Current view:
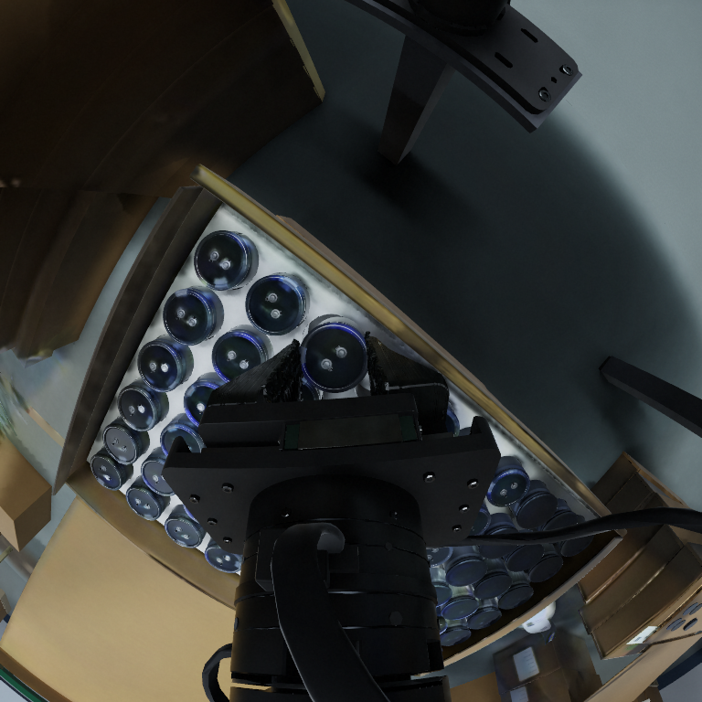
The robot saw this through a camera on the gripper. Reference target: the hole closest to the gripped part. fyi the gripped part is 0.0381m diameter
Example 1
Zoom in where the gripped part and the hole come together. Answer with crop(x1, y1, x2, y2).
crop(280, 270, 410, 400)
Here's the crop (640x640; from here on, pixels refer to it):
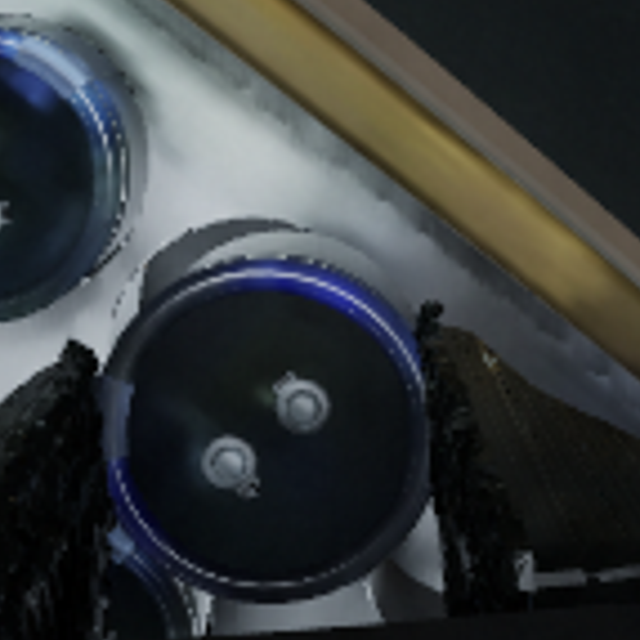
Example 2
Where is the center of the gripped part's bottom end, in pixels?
(285, 371)
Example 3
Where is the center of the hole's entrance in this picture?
(250, 360)
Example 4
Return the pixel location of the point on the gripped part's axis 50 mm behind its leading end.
(265, 436)
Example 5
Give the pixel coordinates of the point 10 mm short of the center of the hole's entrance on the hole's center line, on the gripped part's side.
(245, 377)
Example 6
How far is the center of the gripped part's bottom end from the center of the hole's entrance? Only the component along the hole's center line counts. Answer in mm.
Can't tell exactly from nearly end-on: about 0 to 25 mm. A look from the side would help.
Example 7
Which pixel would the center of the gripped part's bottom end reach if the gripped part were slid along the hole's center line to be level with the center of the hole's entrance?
(287, 363)
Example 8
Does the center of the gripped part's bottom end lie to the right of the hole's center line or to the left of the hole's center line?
right
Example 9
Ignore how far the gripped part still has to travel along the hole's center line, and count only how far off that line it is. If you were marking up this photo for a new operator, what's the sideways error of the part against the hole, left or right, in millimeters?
Right, 5.1 mm
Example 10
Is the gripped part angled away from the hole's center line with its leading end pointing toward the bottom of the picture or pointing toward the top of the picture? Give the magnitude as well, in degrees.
down, 6°
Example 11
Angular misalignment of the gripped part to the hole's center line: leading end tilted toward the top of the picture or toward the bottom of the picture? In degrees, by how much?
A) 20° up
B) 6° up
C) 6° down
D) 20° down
C
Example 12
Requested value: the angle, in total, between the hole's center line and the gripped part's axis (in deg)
6°
